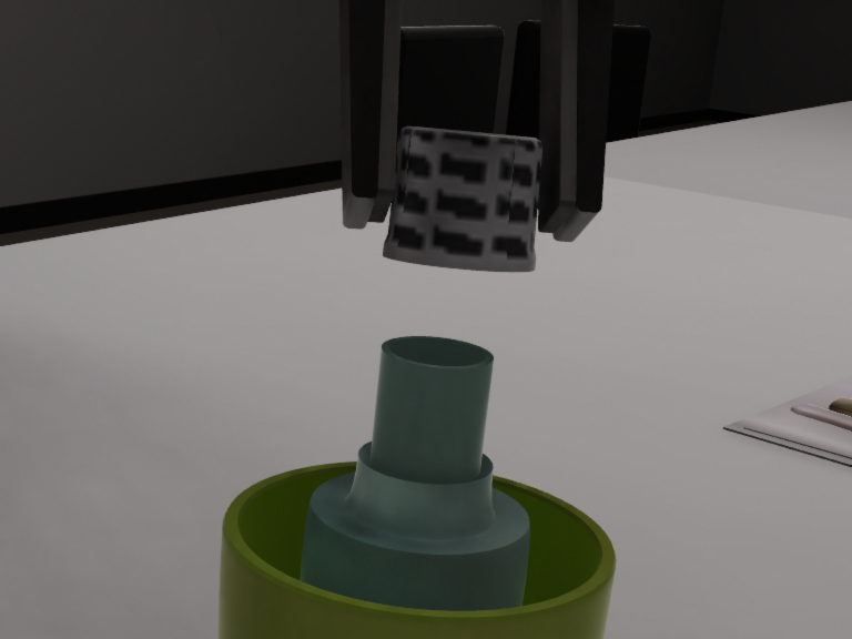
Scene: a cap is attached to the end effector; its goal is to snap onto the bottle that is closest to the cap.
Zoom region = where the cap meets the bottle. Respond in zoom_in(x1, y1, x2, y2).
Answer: zoom_in(320, 60, 710, 450)
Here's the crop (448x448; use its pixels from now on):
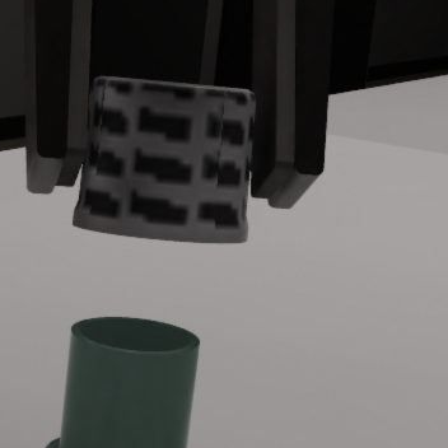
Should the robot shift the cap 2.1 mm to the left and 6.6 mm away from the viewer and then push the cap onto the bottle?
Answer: Not yet. That move goes the wrong way. Tilt the cap's back end 7° toward the viewer, pivoting on its leading end. Move the cap 2.1 mm to the left and 6.6 mm toward the viewer. Then push it straight on.
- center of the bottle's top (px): (135, 334)
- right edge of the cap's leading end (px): (247, 240)
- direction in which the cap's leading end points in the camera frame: [-0.09, 0.99, 0.13]
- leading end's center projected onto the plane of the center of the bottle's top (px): (150, 324)
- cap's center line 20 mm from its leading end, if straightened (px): (173, 104)
